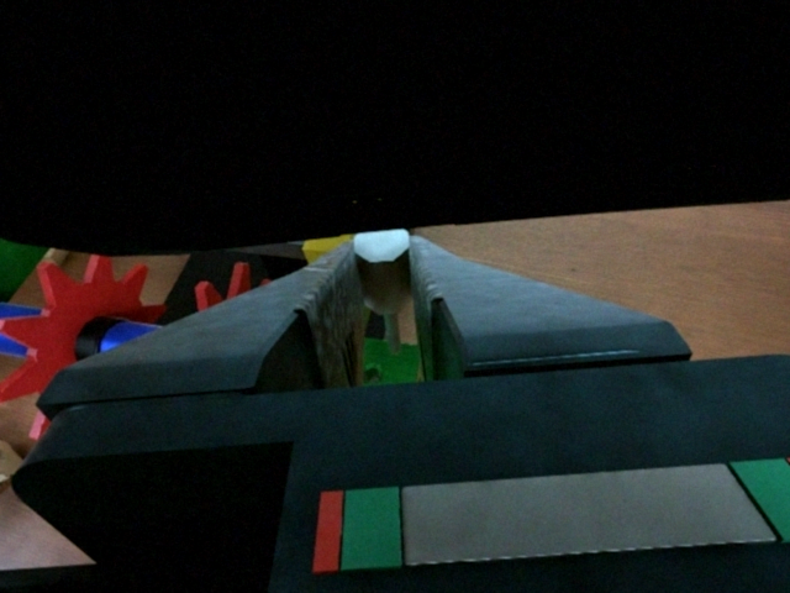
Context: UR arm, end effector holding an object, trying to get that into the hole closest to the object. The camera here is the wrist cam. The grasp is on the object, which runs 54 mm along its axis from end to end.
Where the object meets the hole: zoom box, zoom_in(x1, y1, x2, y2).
zoom_in(320, 290, 450, 420)
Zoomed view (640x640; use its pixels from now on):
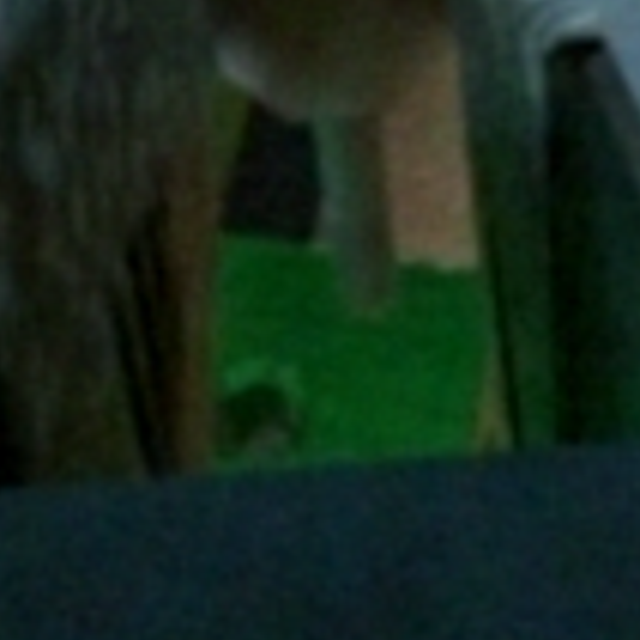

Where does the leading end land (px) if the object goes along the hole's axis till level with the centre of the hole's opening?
(377, 337)

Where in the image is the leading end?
(372, 310)

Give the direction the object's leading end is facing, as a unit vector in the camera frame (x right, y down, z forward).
[0.07, 0.63, 0.77]

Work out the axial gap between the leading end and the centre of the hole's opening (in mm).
4.5 mm

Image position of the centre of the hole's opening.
(255, 413)

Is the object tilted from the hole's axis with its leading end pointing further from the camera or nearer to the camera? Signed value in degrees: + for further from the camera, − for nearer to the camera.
-6

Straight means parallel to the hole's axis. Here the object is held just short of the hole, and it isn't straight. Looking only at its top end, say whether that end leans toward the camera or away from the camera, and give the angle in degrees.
Away from the camera, 6°

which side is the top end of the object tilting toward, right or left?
right

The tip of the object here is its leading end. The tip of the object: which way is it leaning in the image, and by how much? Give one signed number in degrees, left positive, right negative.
2°

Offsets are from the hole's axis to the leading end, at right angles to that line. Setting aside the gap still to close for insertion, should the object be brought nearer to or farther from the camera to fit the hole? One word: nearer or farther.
nearer

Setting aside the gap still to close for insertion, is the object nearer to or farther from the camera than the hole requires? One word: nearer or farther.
farther

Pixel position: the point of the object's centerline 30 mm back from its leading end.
(338, 48)

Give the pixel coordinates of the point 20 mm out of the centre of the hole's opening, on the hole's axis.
(215, 292)

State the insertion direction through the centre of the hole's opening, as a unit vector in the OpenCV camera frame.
[0.09, 0.54, 0.84]

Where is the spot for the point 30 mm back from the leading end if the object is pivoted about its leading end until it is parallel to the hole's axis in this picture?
(331, 96)
